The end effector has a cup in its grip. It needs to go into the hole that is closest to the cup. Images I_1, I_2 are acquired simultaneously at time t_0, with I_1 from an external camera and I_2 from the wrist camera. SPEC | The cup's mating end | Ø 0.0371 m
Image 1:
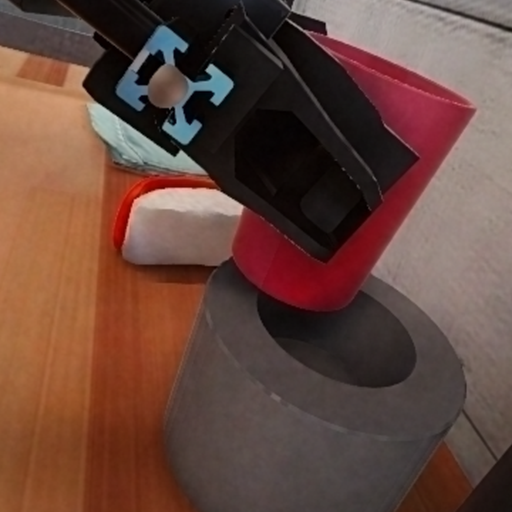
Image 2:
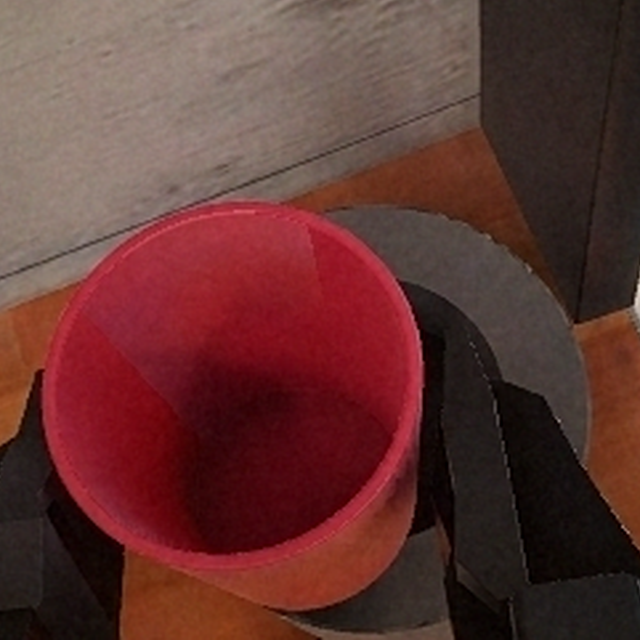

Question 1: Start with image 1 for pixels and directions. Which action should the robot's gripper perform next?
Tilt the cup's tail end 3° to the left, pivoting on its leading end. Move the cup 15.5 mm to the right and 6.7 mm toward the viewer. Then slide it straight in.
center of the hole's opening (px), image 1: (336, 322)
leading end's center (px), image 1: (292, 269)
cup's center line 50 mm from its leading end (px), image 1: (378, 87)
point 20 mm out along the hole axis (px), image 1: (368, 255)
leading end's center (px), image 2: (300, 491)
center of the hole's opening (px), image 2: (369, 405)
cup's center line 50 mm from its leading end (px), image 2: (237, 387)
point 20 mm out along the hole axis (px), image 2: (357, 370)
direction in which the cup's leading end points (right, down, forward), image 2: [0.11, 0.40, 0.91]
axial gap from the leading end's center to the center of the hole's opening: 4.6 mm
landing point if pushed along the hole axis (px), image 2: (304, 497)
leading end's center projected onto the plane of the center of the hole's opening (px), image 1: (286, 283)
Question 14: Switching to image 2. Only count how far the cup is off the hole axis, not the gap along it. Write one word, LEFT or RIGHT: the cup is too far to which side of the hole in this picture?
LEFT
